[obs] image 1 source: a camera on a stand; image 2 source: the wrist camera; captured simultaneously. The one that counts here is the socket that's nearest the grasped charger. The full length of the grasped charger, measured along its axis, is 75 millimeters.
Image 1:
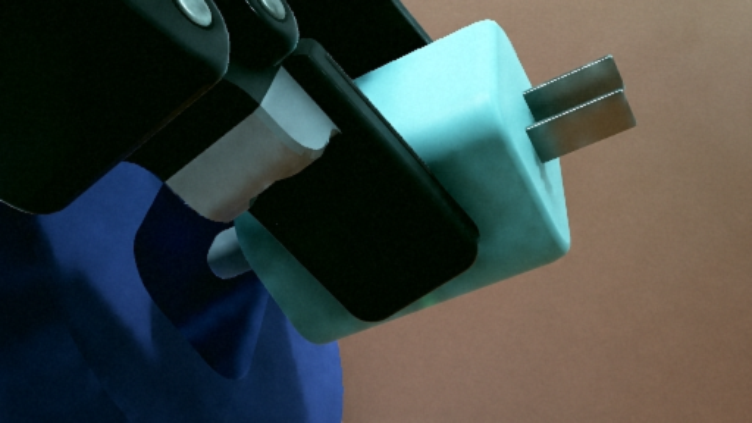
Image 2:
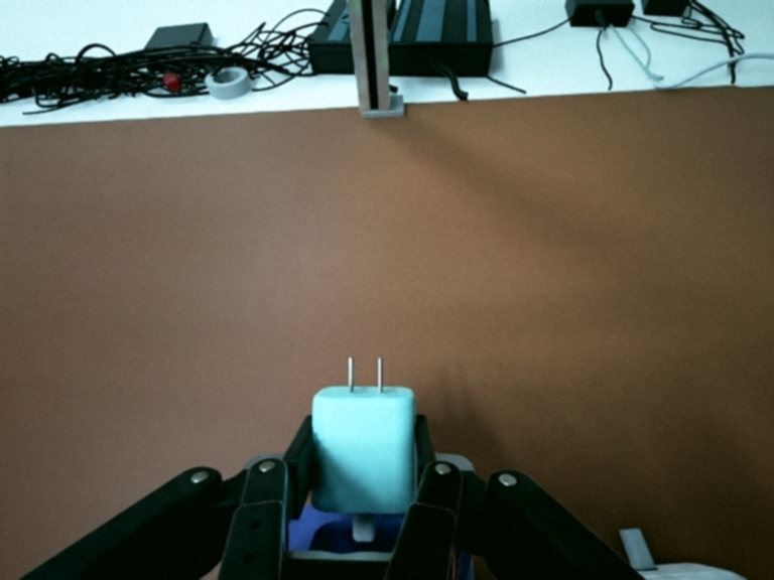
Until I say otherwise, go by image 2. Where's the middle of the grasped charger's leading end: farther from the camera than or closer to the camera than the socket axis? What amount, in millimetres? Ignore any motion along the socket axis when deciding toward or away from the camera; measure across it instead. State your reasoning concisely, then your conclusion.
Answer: Image 2: leading end at (364, 539), socket at (363, 541)
Image 1: leading end at (215, 259), socket at (212, 258)
Let g be the gap along the axis, d the offset away from image 2's camera, and s the offset to the right in image 2
s ≈ 0.2 mm
In image 2 it looks 0.6 mm out along the axis: 0.85 g + 0.53 d = 0.6
In image 1 it looks 0.3 mm across the axis (down is positive): 0.87 d + 0.49 s = 0.3
Solving: g = 0.6 mm, d = 0.2 mm
Answer: Farther, 0.2 mm

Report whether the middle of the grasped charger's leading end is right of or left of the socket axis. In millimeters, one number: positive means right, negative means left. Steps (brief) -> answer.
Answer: Leading end at (364, 539), socket at (363, 541)
Gap along the axis ≈ 0.5 mm
Pushed straight in, it lands at (364, 540)
Its miss has a component of 0.5 px right
Scale that way ≈ 2.44 px/mm
Offset = 0.5 / 2.44 = 0.2 mm
Answer: 0.2

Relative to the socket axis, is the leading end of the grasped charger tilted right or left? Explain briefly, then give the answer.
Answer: Leading end at (364, 539)
50 mm back along its center line: (365, 414)
If it were straight, that would be at (356, 416)
The difference has a component of 8.9 px right
At about 2.36 px/mm, that's 8.9 / 2.36 = 3.8 mm
Its tail end leans asin(3.8 / 50) = 4° that way, so its leading end points left
Answer: Left

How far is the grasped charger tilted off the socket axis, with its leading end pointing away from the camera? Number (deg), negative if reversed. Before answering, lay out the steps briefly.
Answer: Leading end at (364, 539)
50 mm back along its center line: (365, 414)
If it were straight, that would be at (356, 416)
The difference has a component of 1.5 px farther from the camera
At about 0.69 px/mm, that's 1.5 / 0.69 = 2.2 mm
Its tail end leans asin(2.2 / 50) = 3° that way, so its leading end points closer to the camera
Answer: -3
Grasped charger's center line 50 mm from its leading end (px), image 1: (474, 151)
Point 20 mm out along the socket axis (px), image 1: (306, 209)
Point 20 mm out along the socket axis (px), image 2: (360, 491)
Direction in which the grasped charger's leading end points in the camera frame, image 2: [-0.01, 0.99, -0.11]
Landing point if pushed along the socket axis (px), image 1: (213, 260)

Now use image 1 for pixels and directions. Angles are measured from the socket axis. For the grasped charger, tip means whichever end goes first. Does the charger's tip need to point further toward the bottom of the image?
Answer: Yes

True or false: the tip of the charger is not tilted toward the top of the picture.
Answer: False
